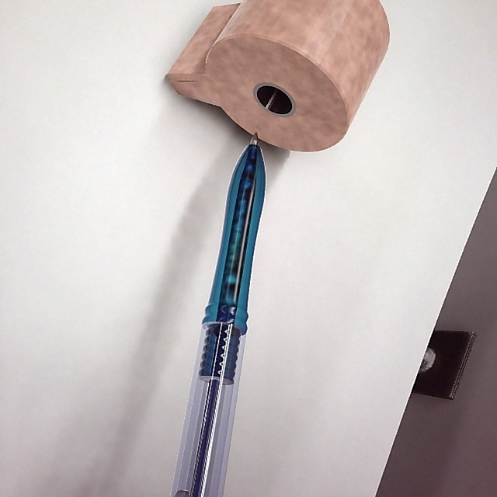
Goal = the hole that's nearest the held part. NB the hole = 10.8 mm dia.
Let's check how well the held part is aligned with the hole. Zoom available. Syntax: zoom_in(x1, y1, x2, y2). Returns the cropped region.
zoom_in(120, 20, 330, 230)
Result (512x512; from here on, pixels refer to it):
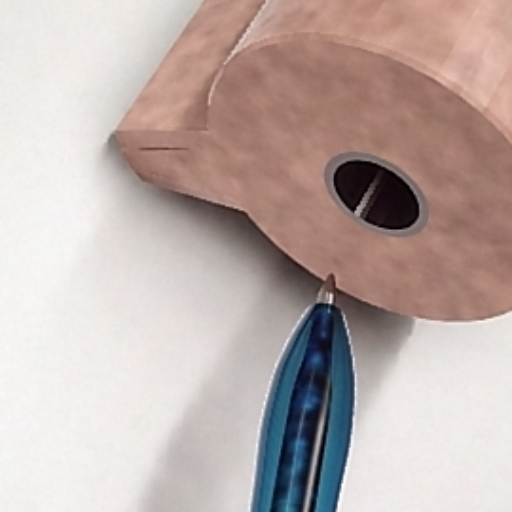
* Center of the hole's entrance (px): (376, 195)
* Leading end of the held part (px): (331, 273)
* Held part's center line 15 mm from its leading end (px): (313, 385)
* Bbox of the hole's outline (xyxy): [333, 160, 419, 229]
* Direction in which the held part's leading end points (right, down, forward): [0.14, -0.89, 0.44]
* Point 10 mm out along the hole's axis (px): (338, 261)
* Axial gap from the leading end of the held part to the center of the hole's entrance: 1.16 cm
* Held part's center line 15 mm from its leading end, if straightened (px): (270, 379)
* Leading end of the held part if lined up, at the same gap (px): (331, 272)
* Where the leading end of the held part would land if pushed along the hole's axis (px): (375, 197)
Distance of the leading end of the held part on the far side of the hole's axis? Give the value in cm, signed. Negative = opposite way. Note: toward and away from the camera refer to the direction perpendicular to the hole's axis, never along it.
0.03
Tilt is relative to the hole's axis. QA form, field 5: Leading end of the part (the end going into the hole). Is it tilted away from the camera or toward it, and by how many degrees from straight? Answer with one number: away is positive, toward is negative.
9°
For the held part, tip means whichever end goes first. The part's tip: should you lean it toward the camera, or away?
toward
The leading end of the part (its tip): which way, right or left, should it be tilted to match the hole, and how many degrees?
Right, 16°
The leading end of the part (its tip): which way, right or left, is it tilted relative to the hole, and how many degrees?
Left, 16°
